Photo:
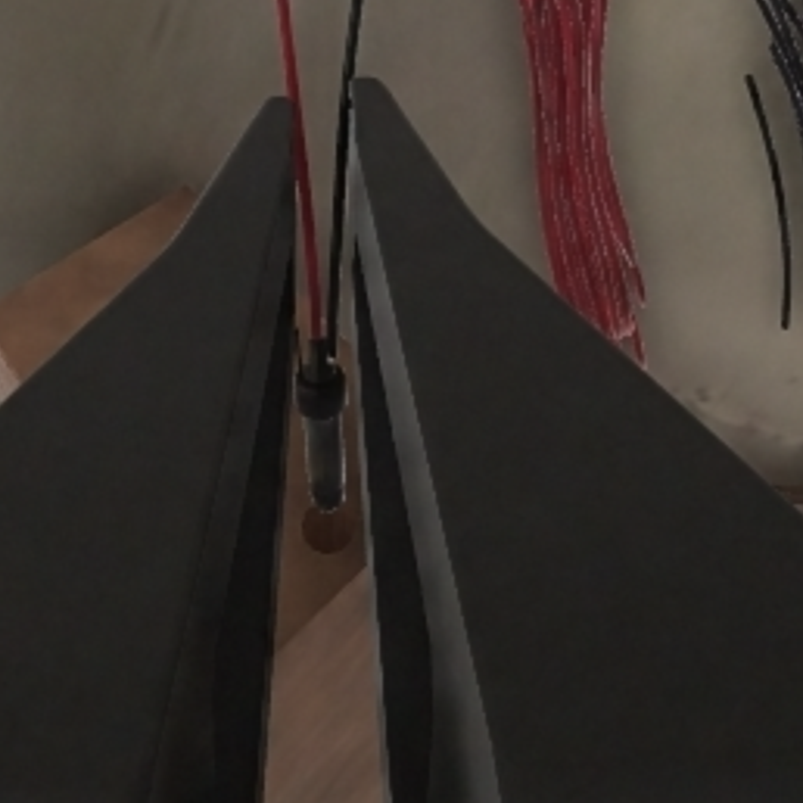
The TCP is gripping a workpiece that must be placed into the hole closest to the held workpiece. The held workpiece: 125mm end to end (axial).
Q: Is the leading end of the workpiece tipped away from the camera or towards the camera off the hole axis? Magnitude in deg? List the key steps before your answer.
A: If it were straight, the workpiece would be seen about 32° from end-on
It's seen about 51° from end-on
Its tail end leans 51 - 32 = 19° away from the camera, so its leading end points towards the camera
So: Towards, 19°
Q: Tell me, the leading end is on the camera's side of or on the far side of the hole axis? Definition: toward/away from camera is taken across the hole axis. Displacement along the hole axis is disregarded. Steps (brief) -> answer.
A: Leading end at (328,503), hole at (331,525)
Gap along the axis ≈ 18.7 mm
Pushed straight in, it lands at (337,606)
Its miss has a component of 81.0 px towards the camera
Scale that way ≈ 8.98 px/mm
Offset = 81.0 / 8.98 = 9.0 mm
So: Camera's side
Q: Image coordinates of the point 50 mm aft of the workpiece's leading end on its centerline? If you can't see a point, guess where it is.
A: (302,48)
